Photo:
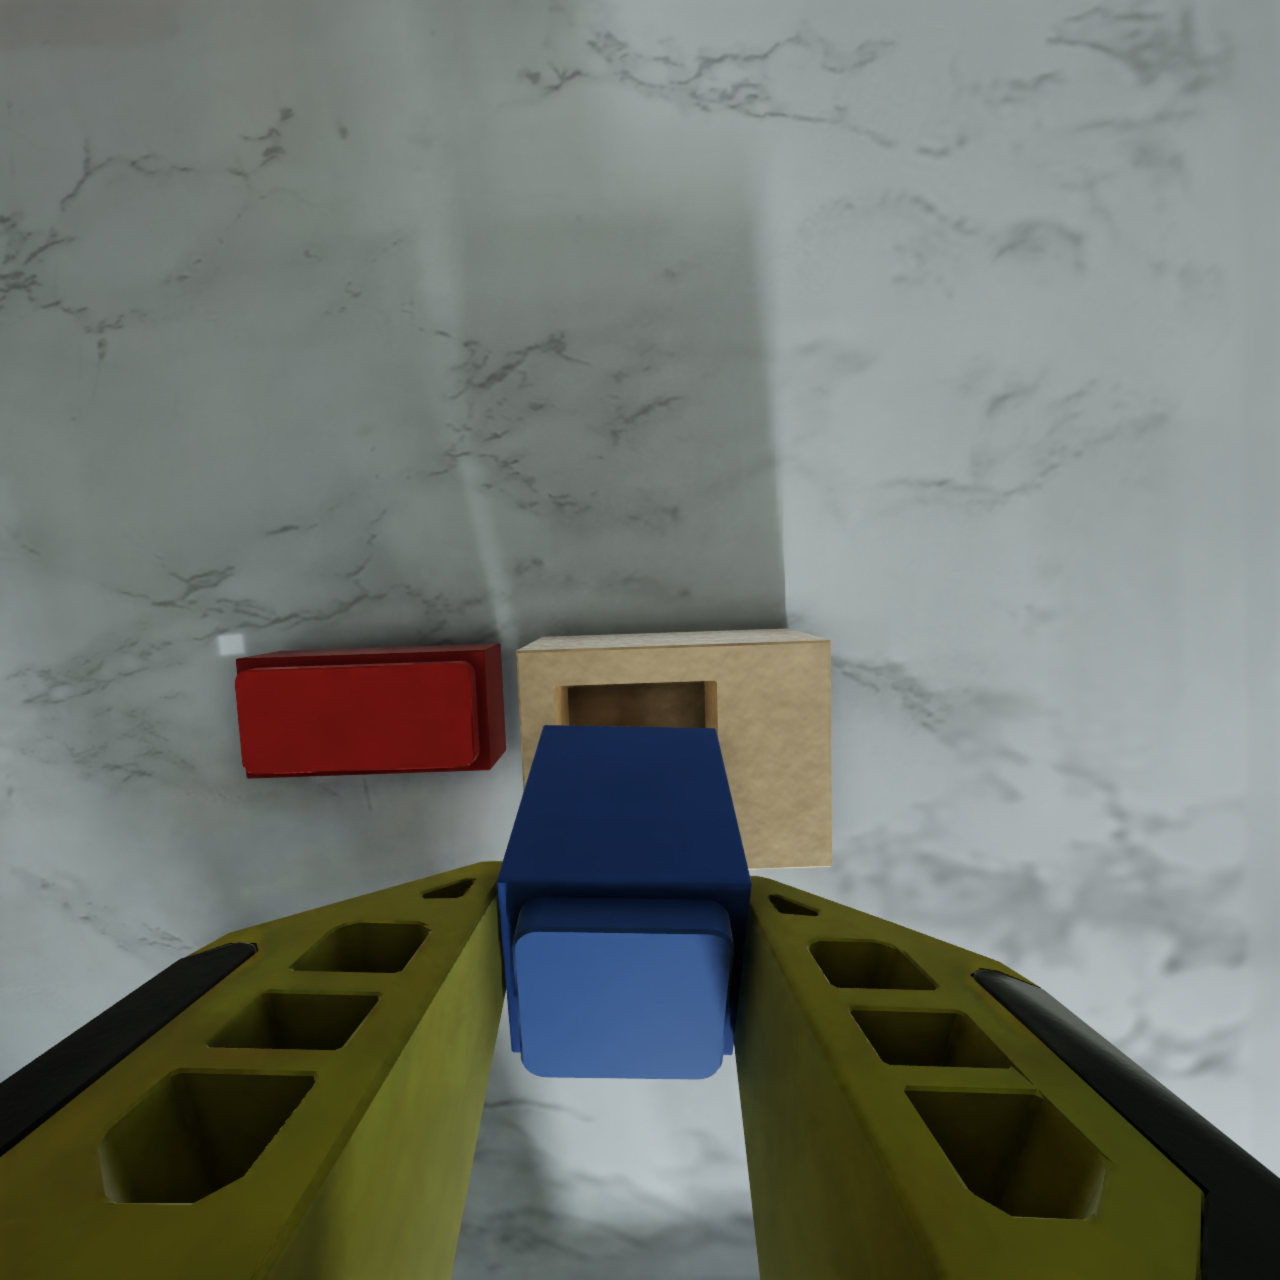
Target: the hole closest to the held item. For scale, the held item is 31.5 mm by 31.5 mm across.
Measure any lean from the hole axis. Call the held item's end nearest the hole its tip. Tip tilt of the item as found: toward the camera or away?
As found, the tip is tilted 17° toward the camera.

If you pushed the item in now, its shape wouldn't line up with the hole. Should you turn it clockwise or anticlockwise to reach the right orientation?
Turn it anticlockwise.

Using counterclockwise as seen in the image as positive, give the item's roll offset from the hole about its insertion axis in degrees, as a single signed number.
-3

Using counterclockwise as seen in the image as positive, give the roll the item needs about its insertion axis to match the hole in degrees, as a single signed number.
3

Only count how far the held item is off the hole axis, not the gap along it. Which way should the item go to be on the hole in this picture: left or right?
right

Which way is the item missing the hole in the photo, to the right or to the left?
It's missing it to the left.

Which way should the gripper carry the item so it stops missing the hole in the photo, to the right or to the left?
It should carry it to the right.

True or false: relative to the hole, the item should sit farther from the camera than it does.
False

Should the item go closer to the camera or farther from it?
Closer

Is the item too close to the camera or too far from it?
Too far
